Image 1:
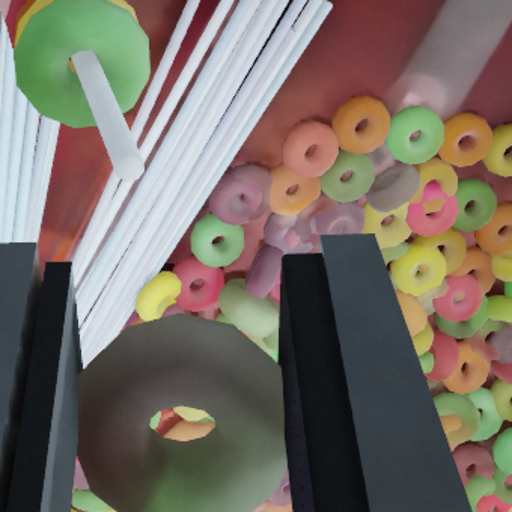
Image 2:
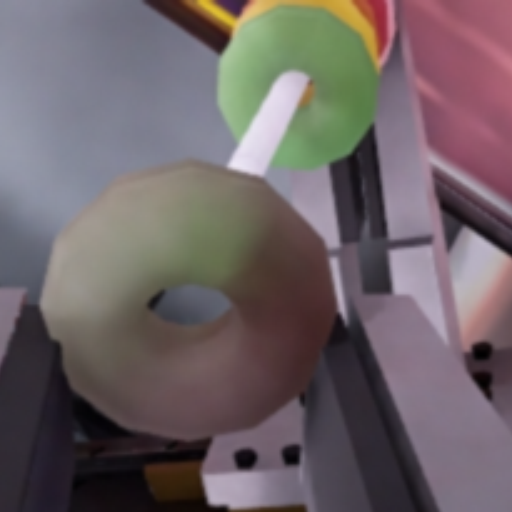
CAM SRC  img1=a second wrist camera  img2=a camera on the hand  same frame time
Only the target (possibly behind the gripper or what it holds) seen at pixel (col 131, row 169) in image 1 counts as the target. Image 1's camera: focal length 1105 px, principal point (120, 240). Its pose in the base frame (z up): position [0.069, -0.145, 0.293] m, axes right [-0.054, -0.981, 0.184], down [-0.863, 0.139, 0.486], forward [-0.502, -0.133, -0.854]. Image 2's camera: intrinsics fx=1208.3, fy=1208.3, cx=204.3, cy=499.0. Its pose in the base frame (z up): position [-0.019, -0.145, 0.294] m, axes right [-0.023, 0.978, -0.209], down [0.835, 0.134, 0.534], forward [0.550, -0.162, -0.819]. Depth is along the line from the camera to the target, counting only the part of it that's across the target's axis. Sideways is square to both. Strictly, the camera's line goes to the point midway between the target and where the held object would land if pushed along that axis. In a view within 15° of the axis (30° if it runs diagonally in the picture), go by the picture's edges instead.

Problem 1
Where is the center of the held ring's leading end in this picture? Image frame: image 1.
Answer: (182, 399)
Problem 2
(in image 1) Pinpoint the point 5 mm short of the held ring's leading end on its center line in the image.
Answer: (182, 432)
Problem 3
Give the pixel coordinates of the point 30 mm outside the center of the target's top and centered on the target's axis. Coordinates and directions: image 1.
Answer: (200, 323)
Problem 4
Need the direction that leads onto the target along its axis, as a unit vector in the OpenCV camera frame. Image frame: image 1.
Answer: [-0.18, -0.49, 0.85]
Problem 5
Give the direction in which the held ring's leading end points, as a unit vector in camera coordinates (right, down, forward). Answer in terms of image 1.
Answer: [0.05, -0.37, 0.93]
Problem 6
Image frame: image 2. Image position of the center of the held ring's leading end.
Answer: (189, 273)
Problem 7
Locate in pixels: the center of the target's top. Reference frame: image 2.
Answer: (243, 173)
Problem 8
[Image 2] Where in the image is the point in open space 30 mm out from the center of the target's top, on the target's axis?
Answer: (164, 308)
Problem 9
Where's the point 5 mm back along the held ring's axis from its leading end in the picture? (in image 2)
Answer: (189, 316)
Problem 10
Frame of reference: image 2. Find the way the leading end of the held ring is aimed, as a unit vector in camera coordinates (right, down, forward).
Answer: [-0.02, -0.67, 0.75]
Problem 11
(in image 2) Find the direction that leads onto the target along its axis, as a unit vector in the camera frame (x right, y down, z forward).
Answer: [0.21, -0.53, 0.82]
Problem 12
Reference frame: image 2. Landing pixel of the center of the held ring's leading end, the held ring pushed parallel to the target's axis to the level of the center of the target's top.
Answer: (274, 125)
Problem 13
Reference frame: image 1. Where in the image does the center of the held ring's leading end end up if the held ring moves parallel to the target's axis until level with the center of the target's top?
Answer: (110, 210)
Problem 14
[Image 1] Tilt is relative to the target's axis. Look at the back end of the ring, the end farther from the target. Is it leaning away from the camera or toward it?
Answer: Toward it
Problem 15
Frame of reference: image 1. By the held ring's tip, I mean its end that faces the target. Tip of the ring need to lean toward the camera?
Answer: Yes
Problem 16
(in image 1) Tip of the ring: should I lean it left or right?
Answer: Left.
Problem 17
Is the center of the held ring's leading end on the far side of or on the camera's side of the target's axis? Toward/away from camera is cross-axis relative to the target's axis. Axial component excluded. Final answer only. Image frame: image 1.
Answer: far side
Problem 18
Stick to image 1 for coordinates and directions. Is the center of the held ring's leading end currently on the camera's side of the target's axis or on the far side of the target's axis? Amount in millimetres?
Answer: far side, 3.6 mm
